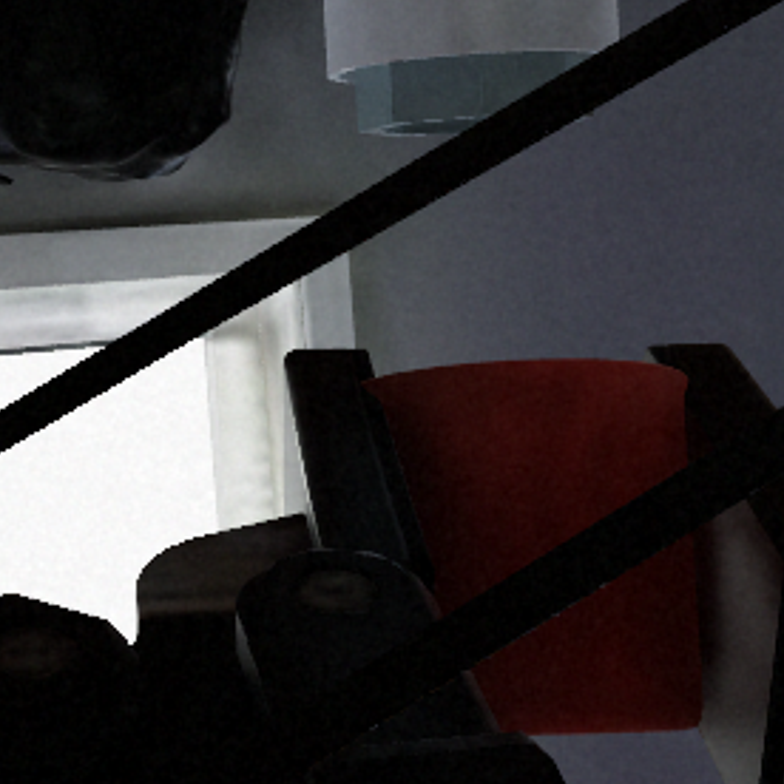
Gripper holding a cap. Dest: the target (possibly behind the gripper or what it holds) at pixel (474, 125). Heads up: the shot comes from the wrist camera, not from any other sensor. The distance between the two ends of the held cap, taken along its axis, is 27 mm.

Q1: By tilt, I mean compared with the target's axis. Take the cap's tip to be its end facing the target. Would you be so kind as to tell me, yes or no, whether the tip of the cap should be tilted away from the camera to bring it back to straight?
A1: No
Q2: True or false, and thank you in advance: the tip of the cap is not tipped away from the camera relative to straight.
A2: False
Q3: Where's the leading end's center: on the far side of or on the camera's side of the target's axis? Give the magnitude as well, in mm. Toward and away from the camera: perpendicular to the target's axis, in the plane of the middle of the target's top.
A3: Can't tell exactly from this view: probably between 18 mm to the camera's side and 4 mm to the camera's side. I'd look again from closer, or from another side.
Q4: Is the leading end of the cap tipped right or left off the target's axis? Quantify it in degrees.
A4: 0 deg
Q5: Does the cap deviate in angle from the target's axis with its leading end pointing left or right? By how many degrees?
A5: 0 deg
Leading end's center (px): (514, 385)
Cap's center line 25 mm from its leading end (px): (533, 711)
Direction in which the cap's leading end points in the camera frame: [-0.02, -0.98, 0.20]
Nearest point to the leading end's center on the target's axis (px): (488, 382)
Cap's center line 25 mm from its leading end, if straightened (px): (530, 705)
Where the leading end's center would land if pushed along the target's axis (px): (500, 117)
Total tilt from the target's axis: 11 deg
